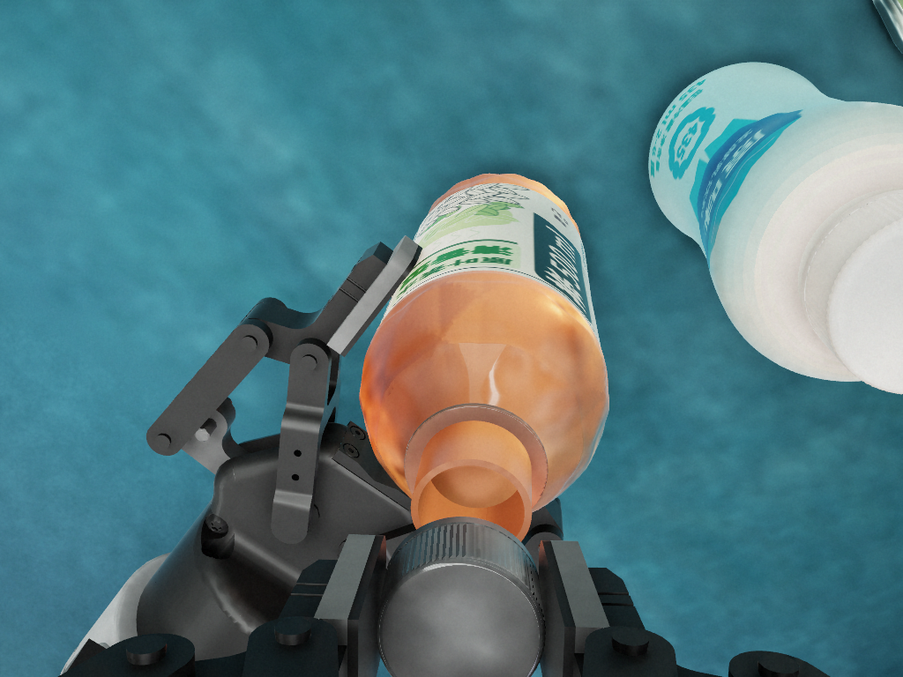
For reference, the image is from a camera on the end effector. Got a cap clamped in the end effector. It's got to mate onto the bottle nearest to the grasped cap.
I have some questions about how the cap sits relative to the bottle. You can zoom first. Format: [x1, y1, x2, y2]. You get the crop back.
[320, 317, 680, 677]
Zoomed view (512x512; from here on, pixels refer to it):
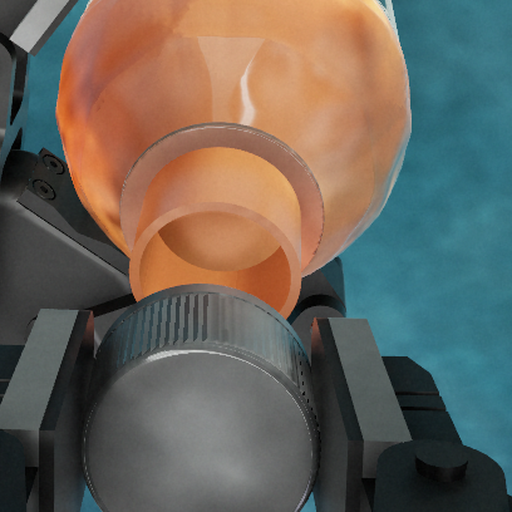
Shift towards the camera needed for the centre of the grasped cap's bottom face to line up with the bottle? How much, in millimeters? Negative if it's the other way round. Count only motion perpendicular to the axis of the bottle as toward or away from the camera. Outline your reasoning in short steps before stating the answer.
Leading end at [201, 386], bottle at [214, 277]
Gap along the axis ≈ 15.6 mm
Pushed straight on, it lands at [208, 316]
Its miss has a component of 40.1 px further from the camera
Scale that way ≈ 5.74 px/mm
Offset = 40.1 / 5.74 = 7.0 mm
Answer: 7.0
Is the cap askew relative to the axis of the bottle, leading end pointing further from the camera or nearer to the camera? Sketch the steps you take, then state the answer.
Leading end at [201, 386]
10 mm back along its center line: [200, 424]
If it were straight, that would be at [196, 437]
The difference has a component of 11.6 px nearer to the camera
At about 6.25 px/mm, that's 11.6 / 6.25 = 1.9 mm
Its back end leans asin(1.9 / 10) = 11° that way, so its leading end points further from the camera
Answer: Further
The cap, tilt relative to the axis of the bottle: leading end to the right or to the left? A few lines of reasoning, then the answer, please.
Leading end at [201, 386]
10 mm back along its center line: [200, 424]
If it were straight, that would be at [196, 437]
The difference has a component of 3.3 px to the right
At about 7.86 px/mm, that's 3.3 / 7.86 = 0.4 mm
Its back end leans asin(0.4 / 10) = 2° that way, so its leading end points to the left
Answer: Left
